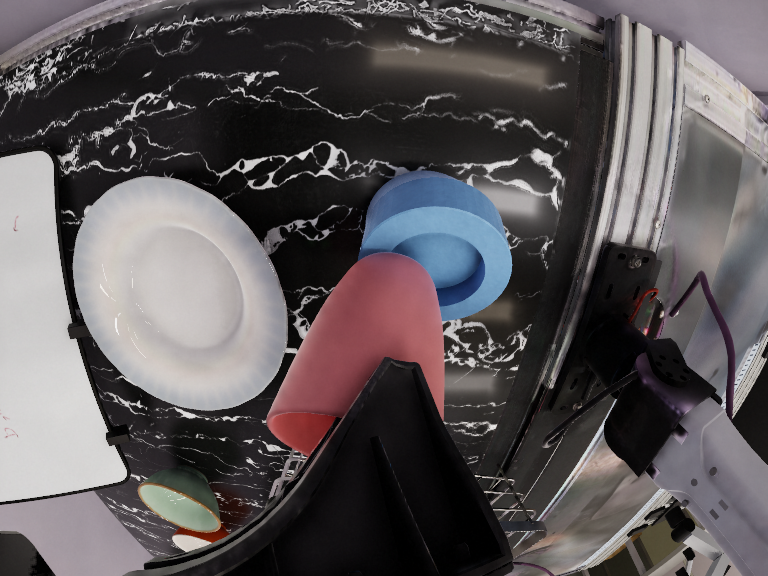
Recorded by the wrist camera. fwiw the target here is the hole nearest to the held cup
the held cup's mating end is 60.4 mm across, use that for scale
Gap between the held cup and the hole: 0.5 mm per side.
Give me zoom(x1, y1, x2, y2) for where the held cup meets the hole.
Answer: zoom(270, 140, 560, 430)
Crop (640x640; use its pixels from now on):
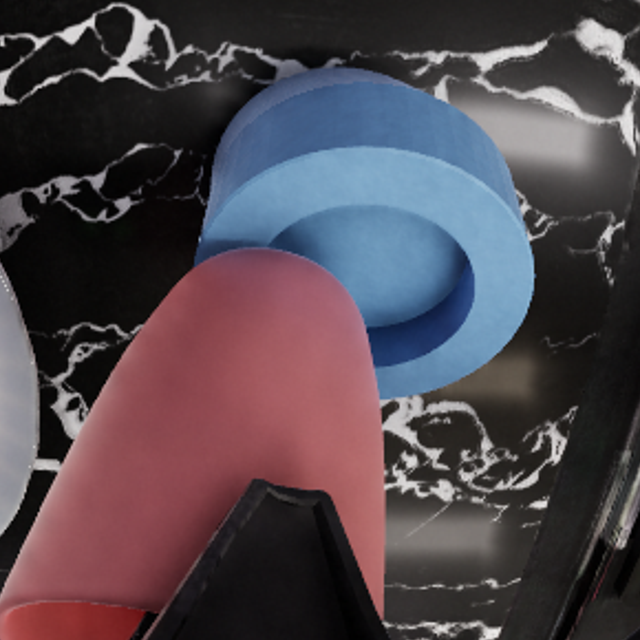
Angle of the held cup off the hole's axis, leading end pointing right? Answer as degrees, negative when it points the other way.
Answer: 4.5
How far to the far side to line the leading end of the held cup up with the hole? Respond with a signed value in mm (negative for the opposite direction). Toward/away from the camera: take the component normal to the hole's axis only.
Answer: -8.4
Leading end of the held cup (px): [269, 315]
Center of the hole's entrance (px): [364, 294]
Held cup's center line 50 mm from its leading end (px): [234, 460]
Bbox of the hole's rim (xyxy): [252, 204, 475, 367]
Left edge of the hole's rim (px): [252, 287]
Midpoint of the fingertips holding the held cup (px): [226, 488]
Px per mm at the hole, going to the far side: 2.7
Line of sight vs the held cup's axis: 44.9°
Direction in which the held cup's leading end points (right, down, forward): [0.18, -0.70, 0.69]
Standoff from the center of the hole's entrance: 1.9 mm
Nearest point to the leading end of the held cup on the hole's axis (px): [364, 299]
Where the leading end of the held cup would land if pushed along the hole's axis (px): [269, 310]
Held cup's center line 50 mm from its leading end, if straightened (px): [250, 463]
